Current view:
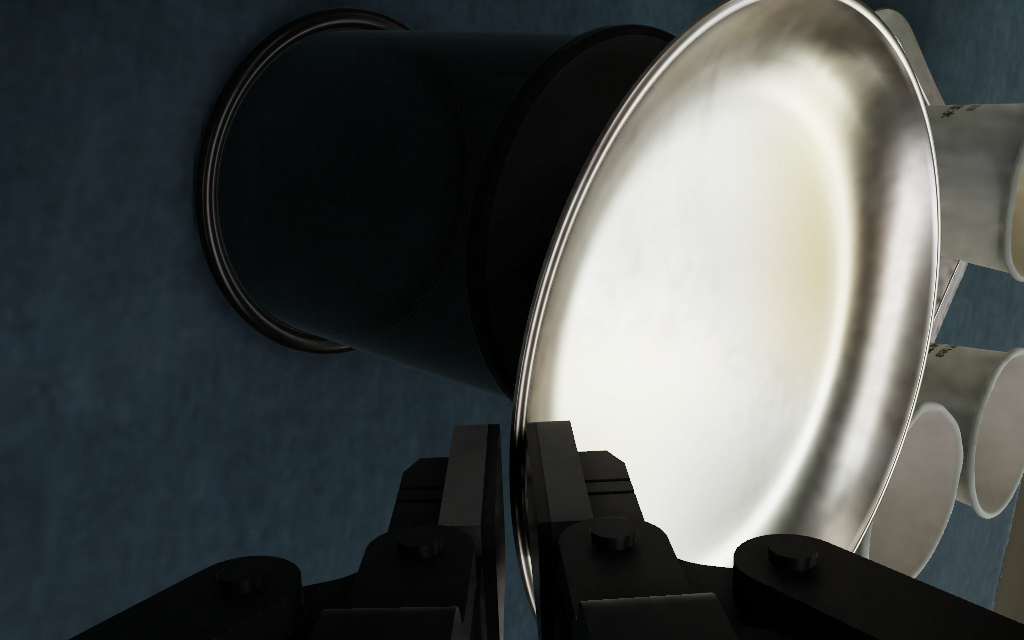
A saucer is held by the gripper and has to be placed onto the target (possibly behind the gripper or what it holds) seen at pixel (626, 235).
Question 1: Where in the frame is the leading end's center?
[716, 348]
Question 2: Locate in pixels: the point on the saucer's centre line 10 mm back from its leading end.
[759, 360]
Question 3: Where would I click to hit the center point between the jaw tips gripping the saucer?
[515, 502]
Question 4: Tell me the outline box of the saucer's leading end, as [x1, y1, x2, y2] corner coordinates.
[527, 71, 852, 606]
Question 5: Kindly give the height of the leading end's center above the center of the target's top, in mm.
22
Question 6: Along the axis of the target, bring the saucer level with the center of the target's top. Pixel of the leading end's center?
[628, 324]
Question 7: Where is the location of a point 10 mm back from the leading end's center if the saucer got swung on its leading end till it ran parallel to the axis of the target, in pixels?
[759, 360]
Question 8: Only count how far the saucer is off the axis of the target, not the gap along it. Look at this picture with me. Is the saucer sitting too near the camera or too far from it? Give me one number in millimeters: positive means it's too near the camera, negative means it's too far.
-8 mm
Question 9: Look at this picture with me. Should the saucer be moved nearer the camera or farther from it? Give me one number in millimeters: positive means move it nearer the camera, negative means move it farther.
+8 mm
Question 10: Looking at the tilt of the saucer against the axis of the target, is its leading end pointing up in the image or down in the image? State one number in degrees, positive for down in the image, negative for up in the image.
0
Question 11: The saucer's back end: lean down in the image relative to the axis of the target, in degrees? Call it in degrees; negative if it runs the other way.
0
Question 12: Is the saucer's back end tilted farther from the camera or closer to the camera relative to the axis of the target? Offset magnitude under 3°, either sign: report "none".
none
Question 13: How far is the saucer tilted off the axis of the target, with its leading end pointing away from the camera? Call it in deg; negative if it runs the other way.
1
